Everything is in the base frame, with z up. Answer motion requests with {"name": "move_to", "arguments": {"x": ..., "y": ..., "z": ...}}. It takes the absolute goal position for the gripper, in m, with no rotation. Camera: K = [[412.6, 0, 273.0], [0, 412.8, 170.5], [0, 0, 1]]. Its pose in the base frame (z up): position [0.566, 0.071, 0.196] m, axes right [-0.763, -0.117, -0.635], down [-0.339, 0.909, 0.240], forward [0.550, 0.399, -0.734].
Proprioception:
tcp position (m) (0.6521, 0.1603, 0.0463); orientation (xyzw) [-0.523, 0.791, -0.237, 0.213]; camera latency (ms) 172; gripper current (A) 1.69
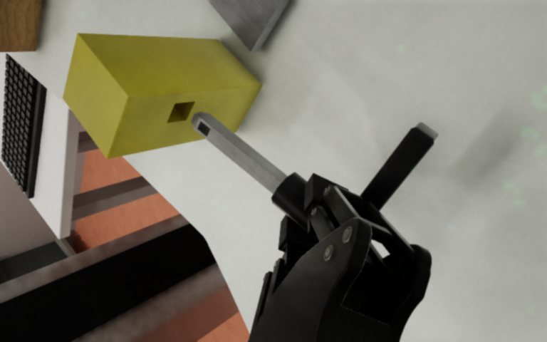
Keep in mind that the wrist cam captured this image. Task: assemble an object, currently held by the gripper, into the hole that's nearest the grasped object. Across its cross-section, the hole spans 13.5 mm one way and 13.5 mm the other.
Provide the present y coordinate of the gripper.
0.1603 m
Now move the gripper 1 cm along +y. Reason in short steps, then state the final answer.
Now at (0.6521, 0.1603, 0.0463)
Move by (0.0000, 0.0100, 0.0000)
x: 0.6521 + 0.0000 = 0.6521
y: 0.1603 + 0.0100 = 0.1703
z: 0.0463 + 0.0000 = 0.0463
Answer: {"name": "move_to", "arguments": {"x": 0.6521, "y": 0.1703, "z": 0.0463}}
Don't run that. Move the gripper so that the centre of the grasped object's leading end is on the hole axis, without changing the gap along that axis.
{"name": "move_to", "arguments": {"x": 0.6561, "y": 0.1685, "z": 0.0428}}
